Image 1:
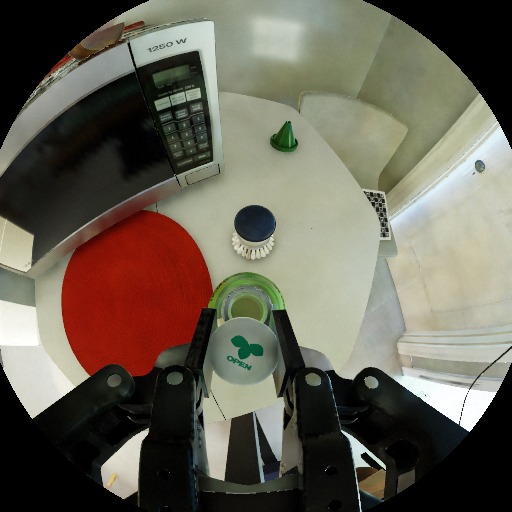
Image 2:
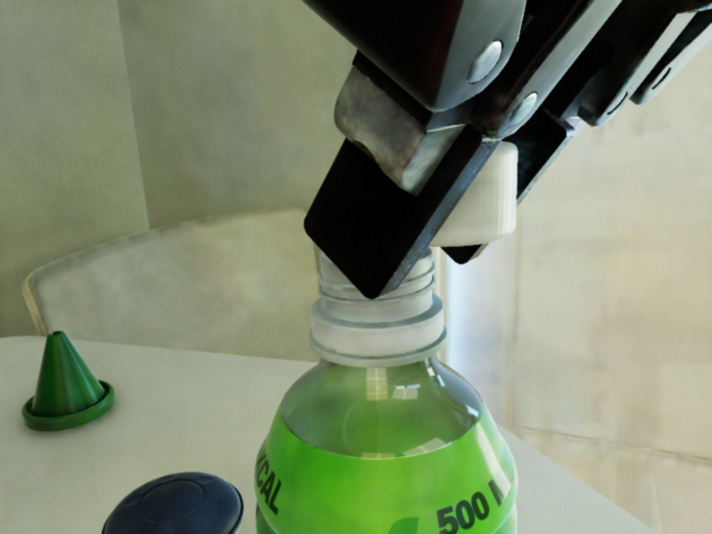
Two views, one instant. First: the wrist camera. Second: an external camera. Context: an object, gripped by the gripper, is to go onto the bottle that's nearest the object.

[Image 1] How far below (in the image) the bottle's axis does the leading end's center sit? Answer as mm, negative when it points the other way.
17.7
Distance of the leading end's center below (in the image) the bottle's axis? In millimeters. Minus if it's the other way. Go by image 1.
17.7
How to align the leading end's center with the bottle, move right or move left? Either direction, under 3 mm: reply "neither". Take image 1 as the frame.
neither
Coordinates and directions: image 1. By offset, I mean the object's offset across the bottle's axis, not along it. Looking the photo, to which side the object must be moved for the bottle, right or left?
Right
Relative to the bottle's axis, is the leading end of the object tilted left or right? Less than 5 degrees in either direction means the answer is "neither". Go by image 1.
neither
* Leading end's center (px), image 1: (243, 346)
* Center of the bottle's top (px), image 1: (247, 311)
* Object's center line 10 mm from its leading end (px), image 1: (243, 350)
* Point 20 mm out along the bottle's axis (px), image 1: (248, 310)
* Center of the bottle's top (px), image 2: (375, 250)
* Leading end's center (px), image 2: (438, 231)
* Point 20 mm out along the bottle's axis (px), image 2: (372, 161)
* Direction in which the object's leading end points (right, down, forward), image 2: [0.03, 0.96, 0.26]
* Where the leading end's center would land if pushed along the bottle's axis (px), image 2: (438, 263)
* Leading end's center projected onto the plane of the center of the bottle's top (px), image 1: (243, 344)
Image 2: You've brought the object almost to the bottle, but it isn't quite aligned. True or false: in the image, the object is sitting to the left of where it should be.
False
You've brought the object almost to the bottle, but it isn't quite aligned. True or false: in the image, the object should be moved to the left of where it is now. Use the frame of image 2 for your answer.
True
